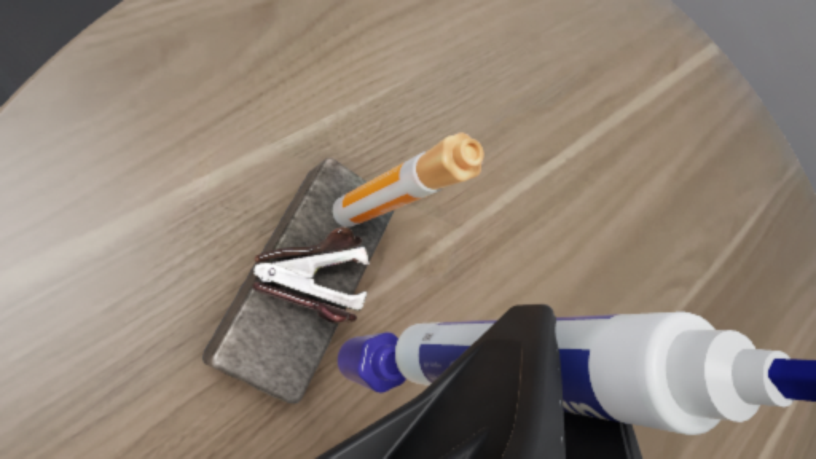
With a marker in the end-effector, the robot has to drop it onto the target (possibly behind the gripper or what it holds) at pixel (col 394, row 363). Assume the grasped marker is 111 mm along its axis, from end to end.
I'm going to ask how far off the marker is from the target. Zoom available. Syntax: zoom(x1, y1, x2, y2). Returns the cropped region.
zoom(320, 299, 480, 459)
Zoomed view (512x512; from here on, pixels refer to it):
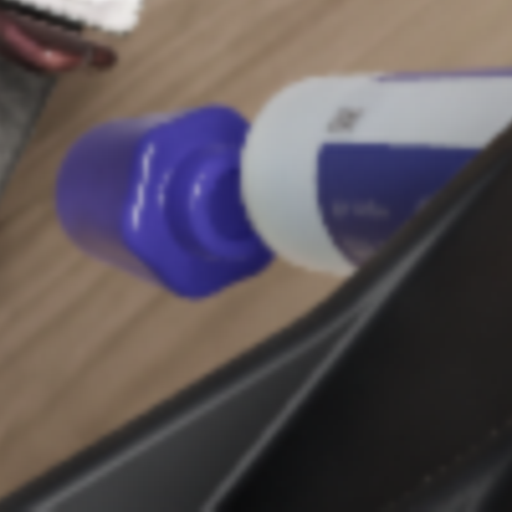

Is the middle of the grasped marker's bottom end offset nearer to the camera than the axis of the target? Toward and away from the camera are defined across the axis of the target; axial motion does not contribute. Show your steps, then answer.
Leading end at (326, 172), target at (239, 204)
Gap along the axis ≈ 13.8 mm
Pushed straight on, it lands at (254, 167)
Its miss has a component of 12.3 px further from the camera
Scale that way ≈ 8.87 px/mm
Offset = 12.3 / 8.87 = 1.4 mm
Final answer: No

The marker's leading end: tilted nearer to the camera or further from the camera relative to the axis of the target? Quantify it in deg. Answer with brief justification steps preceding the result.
If it were straight, the marker would be seen about 31° from end-on
It's seen about 26° from end-on
Its back end leans 31 - 26 = 5° nearer to the camera, so its leading end points further from the camera
Final answer: Further, 5°

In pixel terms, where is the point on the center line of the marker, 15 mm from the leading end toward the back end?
(402, 177)

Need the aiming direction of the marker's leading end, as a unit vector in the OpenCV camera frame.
[-0.41, 0.18, 0.89]

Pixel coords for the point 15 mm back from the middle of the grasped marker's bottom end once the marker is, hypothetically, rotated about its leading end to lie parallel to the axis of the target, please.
(416, 178)

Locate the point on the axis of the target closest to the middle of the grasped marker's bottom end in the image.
(309, 212)

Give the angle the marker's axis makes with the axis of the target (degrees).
5°
